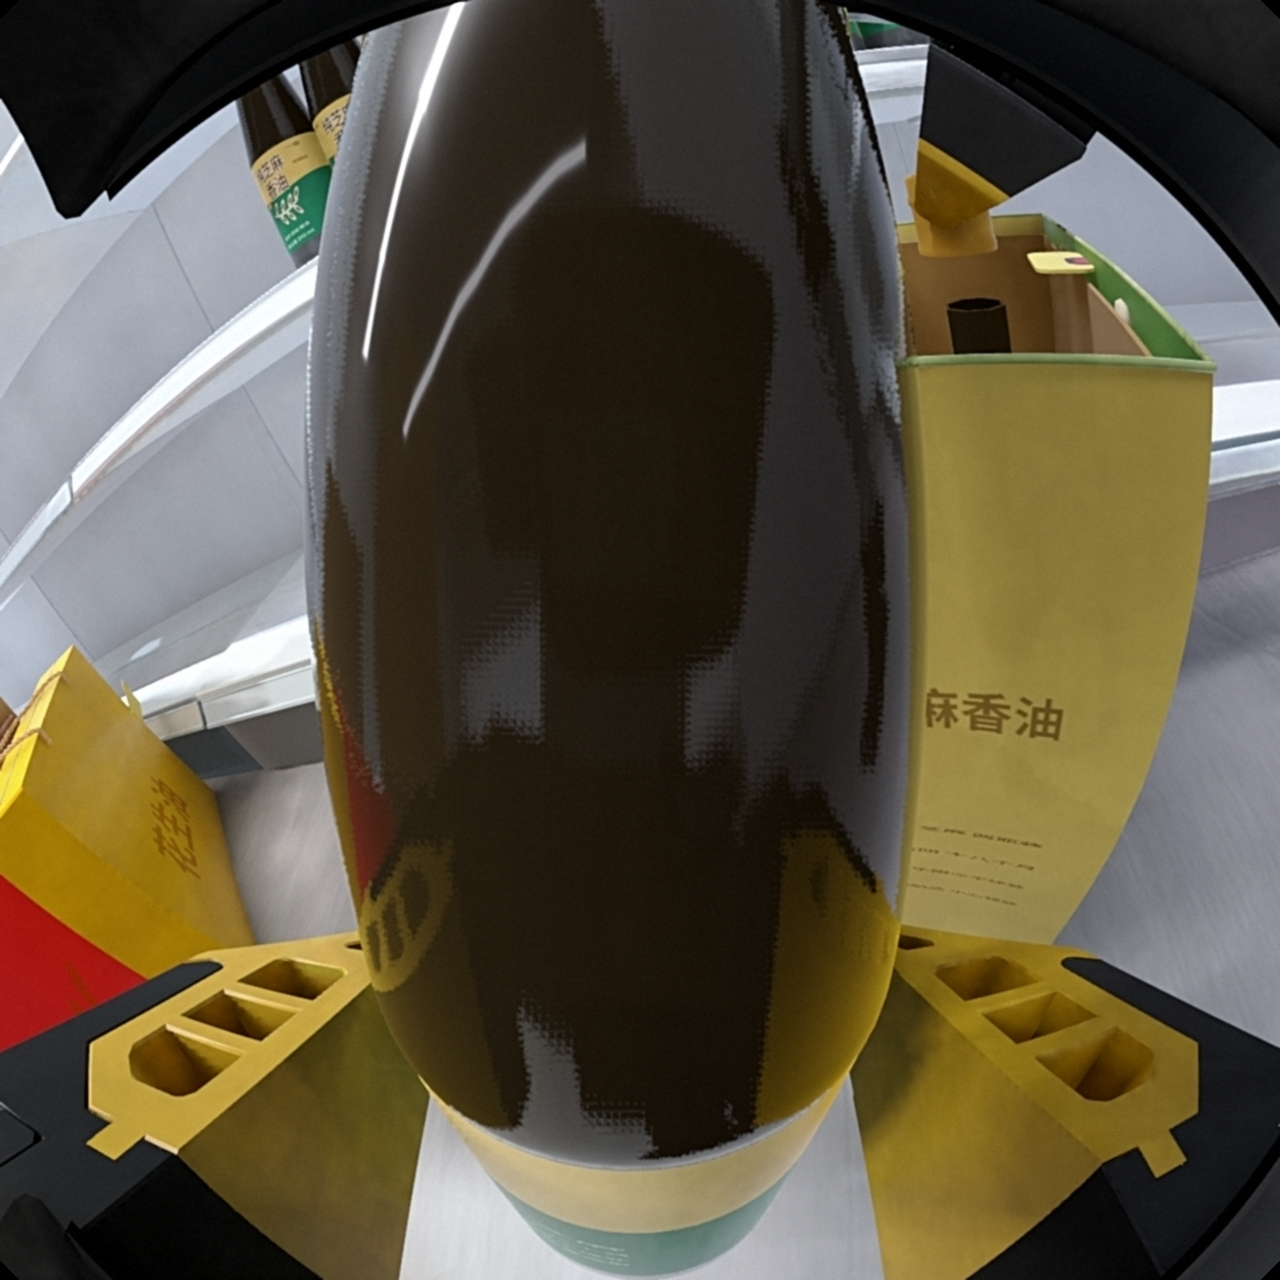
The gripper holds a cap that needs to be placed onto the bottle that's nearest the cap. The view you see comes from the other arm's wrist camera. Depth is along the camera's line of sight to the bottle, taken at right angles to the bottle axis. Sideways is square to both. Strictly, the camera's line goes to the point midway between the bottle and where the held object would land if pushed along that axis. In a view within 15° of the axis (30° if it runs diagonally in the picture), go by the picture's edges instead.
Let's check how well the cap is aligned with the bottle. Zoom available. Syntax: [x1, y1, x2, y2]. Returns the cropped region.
[910, 220, 1040, 350]
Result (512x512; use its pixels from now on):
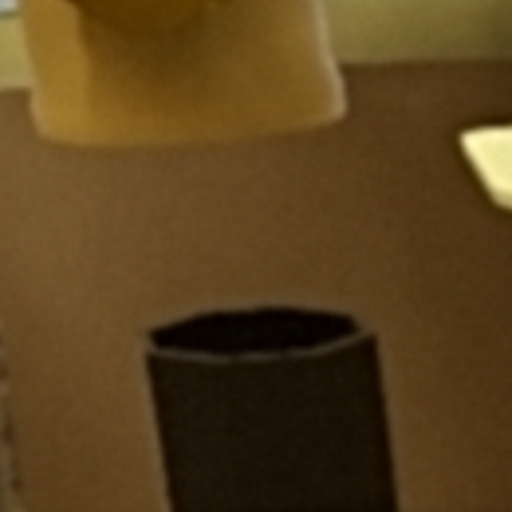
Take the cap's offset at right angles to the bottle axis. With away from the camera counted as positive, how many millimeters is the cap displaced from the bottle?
-3 mm
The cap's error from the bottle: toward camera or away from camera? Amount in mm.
Toward camera, 3 mm.
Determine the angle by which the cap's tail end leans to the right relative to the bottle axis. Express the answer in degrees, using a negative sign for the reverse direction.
1
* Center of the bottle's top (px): (253,331)
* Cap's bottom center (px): (191,117)
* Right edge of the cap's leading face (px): (345,108)
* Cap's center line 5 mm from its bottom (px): (182,73)
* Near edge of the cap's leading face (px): (195,143)
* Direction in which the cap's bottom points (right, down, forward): [0.34, 0.72, 0.60]
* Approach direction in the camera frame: [0.34, 0.74, 0.58]
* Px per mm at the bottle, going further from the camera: 2.0
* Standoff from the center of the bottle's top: 25 mm
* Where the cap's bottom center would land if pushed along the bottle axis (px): (232,339)
